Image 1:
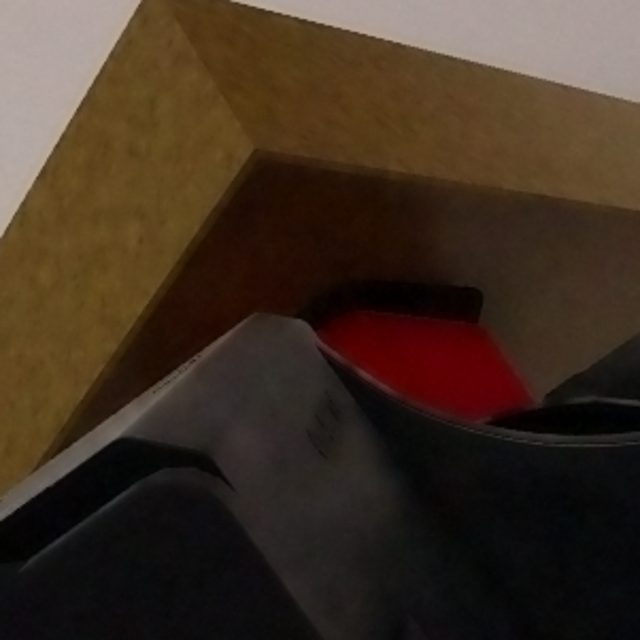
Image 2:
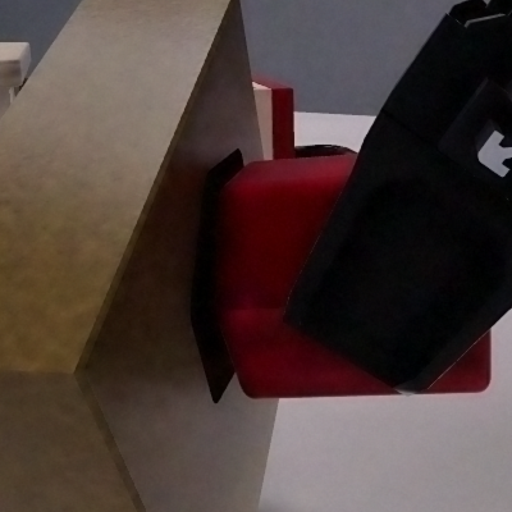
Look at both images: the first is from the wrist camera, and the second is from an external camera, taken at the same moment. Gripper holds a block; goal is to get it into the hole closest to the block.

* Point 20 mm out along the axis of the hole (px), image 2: (338, 276)
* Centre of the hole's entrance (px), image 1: (332, 393)
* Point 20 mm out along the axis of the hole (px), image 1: (407, 523)
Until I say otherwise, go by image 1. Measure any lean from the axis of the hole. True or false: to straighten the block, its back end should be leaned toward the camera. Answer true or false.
false
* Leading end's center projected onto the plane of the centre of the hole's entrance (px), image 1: (331, 397)
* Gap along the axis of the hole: 2.9 mm
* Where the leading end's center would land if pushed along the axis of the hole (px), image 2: (227, 276)
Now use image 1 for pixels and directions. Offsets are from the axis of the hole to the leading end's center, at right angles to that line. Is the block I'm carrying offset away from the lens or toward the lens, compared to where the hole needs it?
It's offset away from the lens.
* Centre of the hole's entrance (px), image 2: (228, 272)
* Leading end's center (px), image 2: (243, 277)
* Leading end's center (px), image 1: (341, 415)
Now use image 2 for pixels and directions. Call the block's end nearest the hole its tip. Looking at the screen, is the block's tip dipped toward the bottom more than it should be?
Yes
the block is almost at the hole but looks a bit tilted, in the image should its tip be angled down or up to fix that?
its tip should be angled up.
